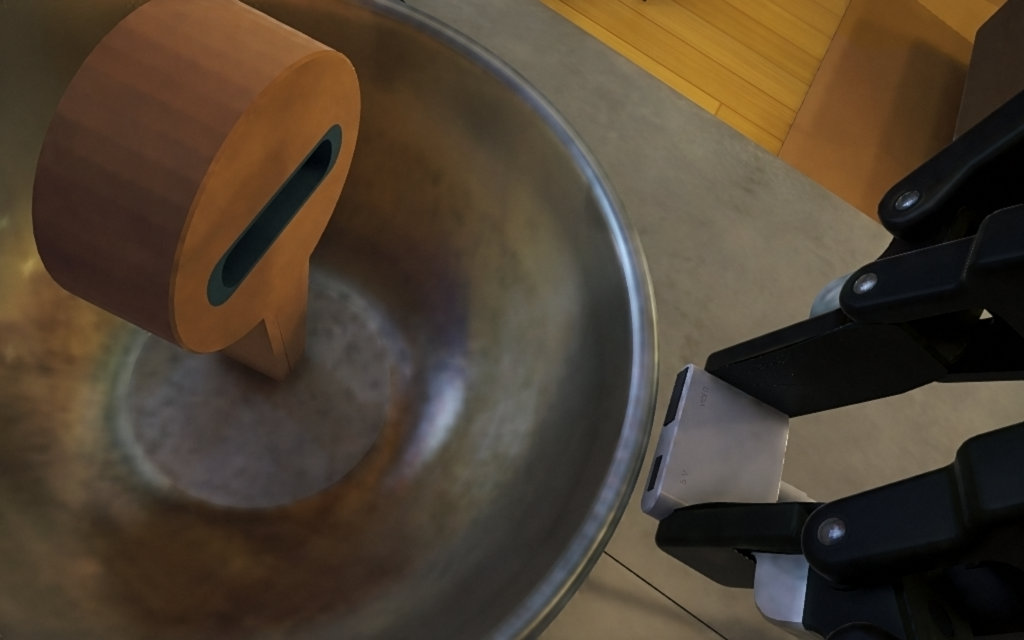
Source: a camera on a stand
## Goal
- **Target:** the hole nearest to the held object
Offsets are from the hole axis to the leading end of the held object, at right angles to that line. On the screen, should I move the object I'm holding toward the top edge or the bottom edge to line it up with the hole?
top
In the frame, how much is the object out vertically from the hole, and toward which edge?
5 mm, toward the bottom edge
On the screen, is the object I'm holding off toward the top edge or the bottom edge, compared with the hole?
bottom
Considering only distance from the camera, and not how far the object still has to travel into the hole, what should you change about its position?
Move it closer to the camera
